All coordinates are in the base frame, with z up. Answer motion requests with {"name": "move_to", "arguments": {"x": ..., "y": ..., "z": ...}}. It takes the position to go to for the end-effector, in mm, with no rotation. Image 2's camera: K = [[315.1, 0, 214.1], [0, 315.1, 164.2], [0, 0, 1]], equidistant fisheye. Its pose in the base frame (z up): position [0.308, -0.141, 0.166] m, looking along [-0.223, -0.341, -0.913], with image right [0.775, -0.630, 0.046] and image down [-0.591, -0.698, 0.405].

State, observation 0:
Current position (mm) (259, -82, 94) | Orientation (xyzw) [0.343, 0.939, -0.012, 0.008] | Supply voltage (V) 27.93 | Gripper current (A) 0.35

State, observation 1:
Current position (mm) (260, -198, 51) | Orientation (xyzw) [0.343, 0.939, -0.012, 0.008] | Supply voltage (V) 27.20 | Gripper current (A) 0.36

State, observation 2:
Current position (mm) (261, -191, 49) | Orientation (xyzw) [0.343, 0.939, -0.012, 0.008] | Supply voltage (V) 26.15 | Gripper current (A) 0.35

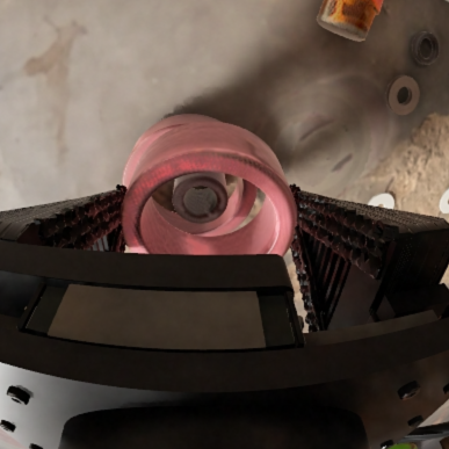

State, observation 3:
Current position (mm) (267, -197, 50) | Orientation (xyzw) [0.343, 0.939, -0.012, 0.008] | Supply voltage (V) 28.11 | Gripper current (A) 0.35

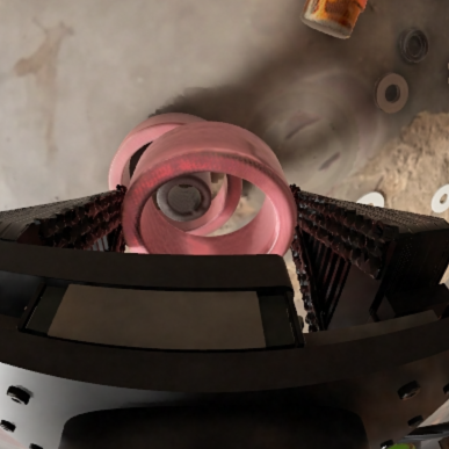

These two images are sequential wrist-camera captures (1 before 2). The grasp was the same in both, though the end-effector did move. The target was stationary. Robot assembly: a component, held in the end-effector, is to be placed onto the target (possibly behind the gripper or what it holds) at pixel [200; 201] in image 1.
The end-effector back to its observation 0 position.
{"name": "move_to", "arguments": {"x": 259, "y": -82, "z": 94}}
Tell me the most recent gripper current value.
0.35 A
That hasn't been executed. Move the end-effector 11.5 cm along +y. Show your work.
Now at (267, -197, 50)
Move by (0, 115, 0)
x: 267 + 0 = 267
y: -197 + 115 = -82
z: 50 + 0 = 50
Answer: {"name": "move_to", "arguments": {"x": 267, "y": -82, "z": 50}}
